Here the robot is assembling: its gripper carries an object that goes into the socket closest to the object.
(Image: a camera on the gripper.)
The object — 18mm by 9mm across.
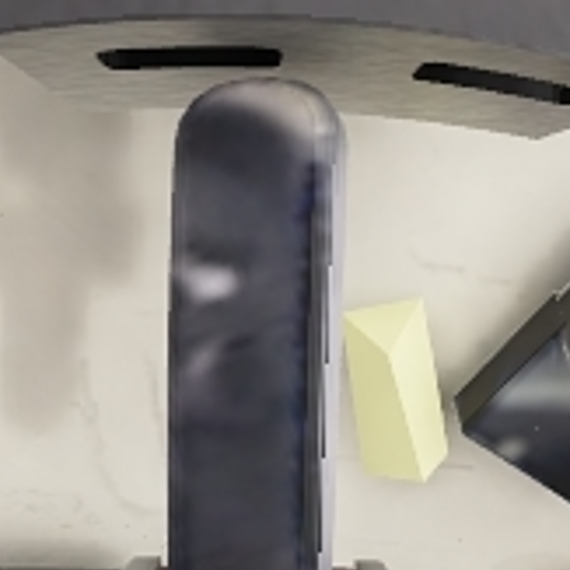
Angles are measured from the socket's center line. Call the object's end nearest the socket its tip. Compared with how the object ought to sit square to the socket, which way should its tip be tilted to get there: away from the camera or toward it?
Toward it
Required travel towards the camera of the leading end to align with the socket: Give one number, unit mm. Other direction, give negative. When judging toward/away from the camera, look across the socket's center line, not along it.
+1.8
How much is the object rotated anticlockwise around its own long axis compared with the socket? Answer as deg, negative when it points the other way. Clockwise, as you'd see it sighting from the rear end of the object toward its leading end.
+17
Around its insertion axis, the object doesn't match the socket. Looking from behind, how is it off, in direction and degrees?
Counter-clockwise by 17°
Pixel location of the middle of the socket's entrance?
[190, 57]
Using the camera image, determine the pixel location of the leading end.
[263, 87]
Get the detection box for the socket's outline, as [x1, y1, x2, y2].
[90, 47, 283, 71]
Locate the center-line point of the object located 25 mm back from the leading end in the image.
[256, 293]
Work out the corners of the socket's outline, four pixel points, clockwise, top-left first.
[90, 51], [283, 47], [280, 69], [108, 71]
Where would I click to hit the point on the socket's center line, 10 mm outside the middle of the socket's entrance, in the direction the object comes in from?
[186, 140]
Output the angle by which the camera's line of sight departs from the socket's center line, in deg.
76
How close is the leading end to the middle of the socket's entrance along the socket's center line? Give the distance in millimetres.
3.0 mm
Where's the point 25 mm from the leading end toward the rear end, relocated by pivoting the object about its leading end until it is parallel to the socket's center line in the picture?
[254, 295]
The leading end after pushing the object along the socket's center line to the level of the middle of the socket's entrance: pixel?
[265, 62]
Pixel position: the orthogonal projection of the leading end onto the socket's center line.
[188, 82]
